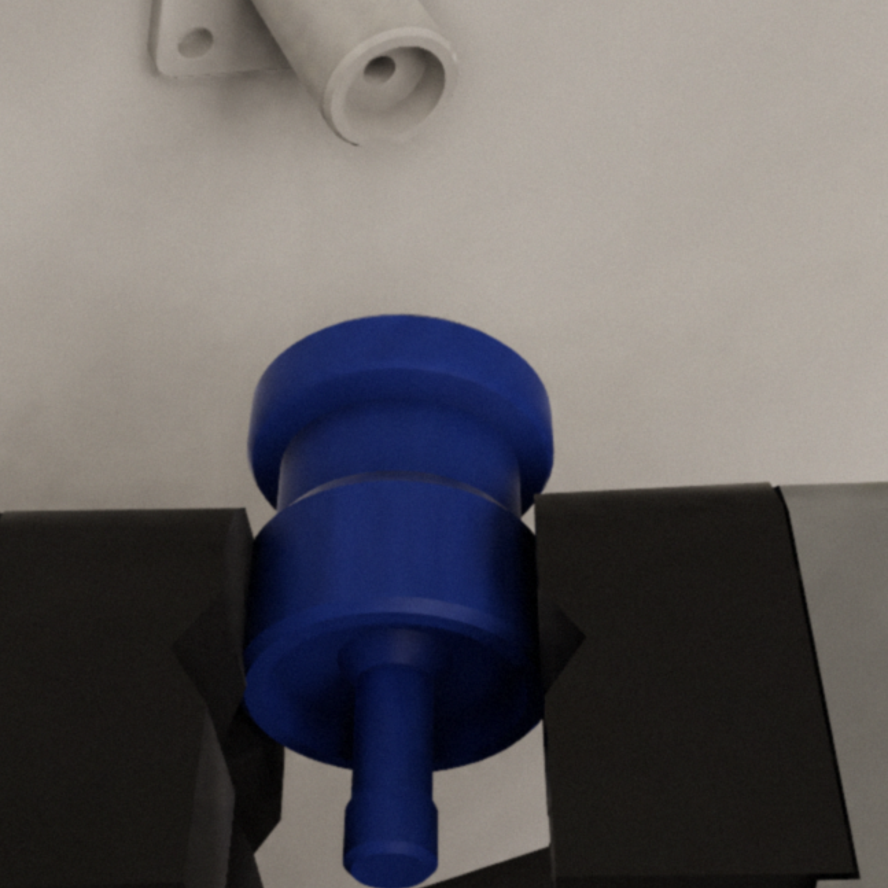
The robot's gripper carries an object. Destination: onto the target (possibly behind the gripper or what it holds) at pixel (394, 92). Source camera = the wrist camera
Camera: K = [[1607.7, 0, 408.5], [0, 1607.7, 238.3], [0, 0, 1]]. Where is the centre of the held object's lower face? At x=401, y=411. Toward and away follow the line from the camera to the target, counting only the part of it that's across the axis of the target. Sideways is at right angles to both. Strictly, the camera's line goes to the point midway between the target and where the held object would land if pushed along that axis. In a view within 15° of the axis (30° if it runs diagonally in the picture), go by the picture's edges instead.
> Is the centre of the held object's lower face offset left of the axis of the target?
yes
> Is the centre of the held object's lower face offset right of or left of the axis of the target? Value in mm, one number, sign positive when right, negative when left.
-8.3
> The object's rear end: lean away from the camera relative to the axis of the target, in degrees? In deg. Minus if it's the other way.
-10.5
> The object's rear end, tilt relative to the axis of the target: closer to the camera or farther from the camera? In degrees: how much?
closer, 10.5°
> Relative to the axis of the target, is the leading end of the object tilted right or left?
right
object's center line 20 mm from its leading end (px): x=391, y=808
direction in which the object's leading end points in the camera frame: [0.02, -0.68, 0.73]
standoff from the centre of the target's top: 20.2 mm
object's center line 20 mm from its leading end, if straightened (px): x=601, y=773
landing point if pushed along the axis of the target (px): x=259, y=154
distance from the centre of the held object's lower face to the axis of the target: 8.4 mm
